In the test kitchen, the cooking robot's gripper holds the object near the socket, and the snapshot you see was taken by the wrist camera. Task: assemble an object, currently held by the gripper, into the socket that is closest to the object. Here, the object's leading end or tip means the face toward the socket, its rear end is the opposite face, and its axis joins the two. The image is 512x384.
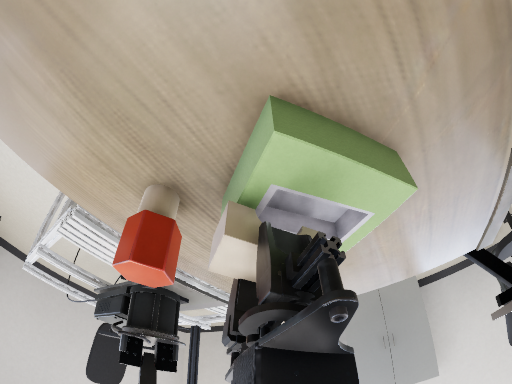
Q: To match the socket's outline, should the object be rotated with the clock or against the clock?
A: against
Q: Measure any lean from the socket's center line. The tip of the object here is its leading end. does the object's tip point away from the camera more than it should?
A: yes
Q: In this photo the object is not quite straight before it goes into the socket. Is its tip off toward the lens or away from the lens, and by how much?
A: Away from the lens, 15°
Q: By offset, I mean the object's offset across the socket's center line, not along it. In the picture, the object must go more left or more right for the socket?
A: More right
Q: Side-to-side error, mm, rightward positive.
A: -29.1 mm
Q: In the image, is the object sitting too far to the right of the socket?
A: No
